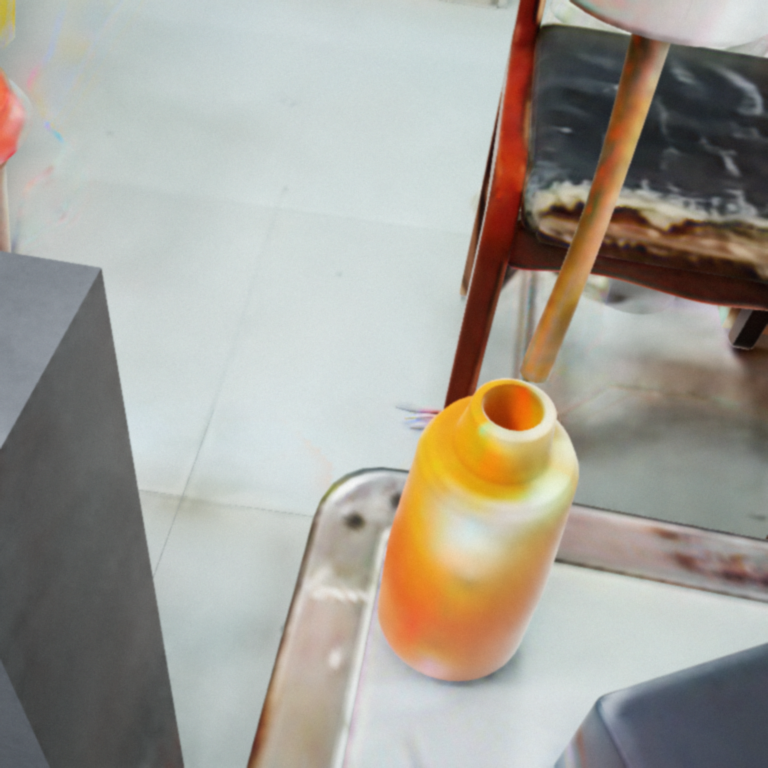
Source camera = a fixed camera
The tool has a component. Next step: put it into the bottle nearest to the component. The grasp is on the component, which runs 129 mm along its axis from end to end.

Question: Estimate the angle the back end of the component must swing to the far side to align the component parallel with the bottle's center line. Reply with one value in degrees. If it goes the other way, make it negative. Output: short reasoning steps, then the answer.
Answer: If it were straight, the component would be seen about 46° from end-on
It's seen about 46° from end-on
Its back end leans 46 - 46 = 0°
Answer: 0

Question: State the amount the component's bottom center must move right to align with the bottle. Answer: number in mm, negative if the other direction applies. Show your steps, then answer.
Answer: Bottom at [533, 375], bottle at [513, 407]
Gap along the axis ≈ 12.6 mm
Pushed straight in, it lands at [522, 412]
Its miss has a component of 9.2 px right
Scale that way ≈ 4.29 px/mm
Offset = 9.2 / 4.29 = 2.1 mm
Answer: -2.1

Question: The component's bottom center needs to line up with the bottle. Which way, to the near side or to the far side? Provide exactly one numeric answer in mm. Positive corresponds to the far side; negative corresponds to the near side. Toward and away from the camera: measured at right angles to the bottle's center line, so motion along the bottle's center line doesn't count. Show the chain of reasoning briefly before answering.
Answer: Bottom at [533, 375], bottle at [513, 407]
Gap along the axis ≈ 12.6 mm
Pushed straight in, it lands at [522, 412]
Its miss has a component of 1.8 px to the near side
Scale that way ≈ 3.07 px/mm
Offset = 1.8 / 3.07 = 0.6 mm
Answer: 0.6

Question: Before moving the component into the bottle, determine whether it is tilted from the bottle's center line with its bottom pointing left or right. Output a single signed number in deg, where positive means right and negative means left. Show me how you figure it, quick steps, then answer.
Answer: Bottom at [533, 375]
50 mm back along its center line: [599, 192]
If it were straight, that would be at [592, 189]
The difference has a component of 7.3 px right
At about 5.49 px/mm, that's 7.3 / 5.49 = 1.3 mm
Its back end leans asin(1.3 / 50) = 1° that way, so its bottom points left
Answer: -1
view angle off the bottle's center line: 44 degrees
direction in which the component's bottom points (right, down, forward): [-0.12, 0.67, 0.74]
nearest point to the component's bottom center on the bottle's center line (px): [525, 370]
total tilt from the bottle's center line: 2 degrees
